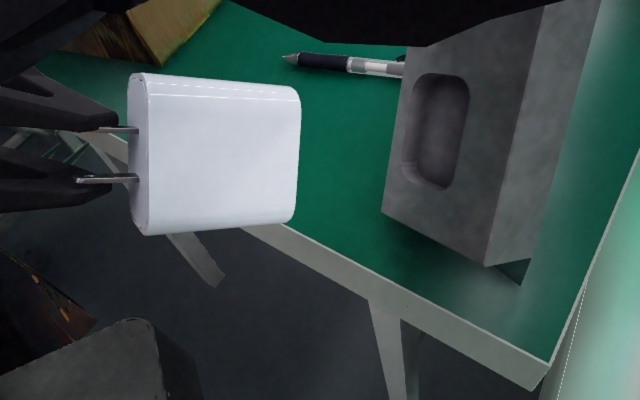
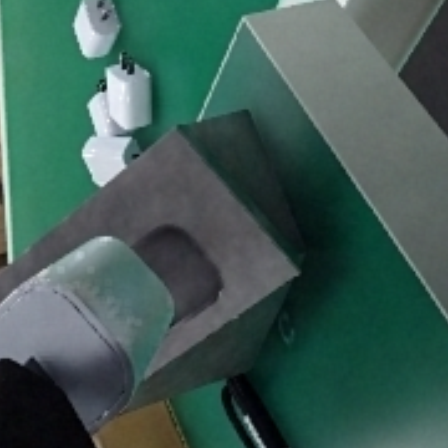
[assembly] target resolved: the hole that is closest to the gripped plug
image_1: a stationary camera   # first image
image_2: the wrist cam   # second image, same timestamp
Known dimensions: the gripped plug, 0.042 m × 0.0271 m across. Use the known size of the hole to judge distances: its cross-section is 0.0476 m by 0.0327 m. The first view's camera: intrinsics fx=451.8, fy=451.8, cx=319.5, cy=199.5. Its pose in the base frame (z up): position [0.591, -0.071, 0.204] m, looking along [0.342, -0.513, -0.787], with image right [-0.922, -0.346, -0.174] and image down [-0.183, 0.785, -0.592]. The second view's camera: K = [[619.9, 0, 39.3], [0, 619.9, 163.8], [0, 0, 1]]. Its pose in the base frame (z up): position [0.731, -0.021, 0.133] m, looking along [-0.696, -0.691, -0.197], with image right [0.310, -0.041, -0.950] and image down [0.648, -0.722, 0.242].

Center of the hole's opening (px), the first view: [431, 132]
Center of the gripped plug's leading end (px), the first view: [279, 154]
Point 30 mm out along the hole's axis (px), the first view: [376, 130]
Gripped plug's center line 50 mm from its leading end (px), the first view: [106, 154]
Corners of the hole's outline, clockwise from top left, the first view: [415, 71], [474, 77], [449, 197], [397, 176]
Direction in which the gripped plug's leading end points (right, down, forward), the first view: [0.84, -0.06, 0.54]
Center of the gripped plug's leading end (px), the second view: [86, 320]
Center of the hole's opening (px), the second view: [150, 289]
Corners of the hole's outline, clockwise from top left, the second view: [73, 290], [173, 213], [235, 288], [129, 362]
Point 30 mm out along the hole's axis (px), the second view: [133, 315]
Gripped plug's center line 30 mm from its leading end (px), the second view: [42, 366]
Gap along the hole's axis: 76.7 mm
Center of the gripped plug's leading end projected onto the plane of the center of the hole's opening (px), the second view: [144, 254]
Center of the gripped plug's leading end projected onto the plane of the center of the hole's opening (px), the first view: [448, 153]
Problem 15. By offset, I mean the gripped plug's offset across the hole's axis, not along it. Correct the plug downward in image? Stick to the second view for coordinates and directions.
Yes
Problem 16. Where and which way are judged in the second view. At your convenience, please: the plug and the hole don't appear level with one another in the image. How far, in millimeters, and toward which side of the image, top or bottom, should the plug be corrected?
Toward the bottom, 12.8 mm
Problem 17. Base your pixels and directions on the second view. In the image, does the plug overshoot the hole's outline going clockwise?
No.
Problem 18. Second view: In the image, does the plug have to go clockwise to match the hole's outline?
Yes.
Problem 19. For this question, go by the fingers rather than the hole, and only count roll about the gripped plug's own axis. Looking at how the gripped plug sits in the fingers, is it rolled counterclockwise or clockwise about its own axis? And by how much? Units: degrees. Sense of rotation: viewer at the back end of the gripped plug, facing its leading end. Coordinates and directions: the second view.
Counterclockwise, 6 degrees
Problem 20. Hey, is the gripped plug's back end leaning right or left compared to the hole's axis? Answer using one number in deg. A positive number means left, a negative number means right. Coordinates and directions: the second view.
1
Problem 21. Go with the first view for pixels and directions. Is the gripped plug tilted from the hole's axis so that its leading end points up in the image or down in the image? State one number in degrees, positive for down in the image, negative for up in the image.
0
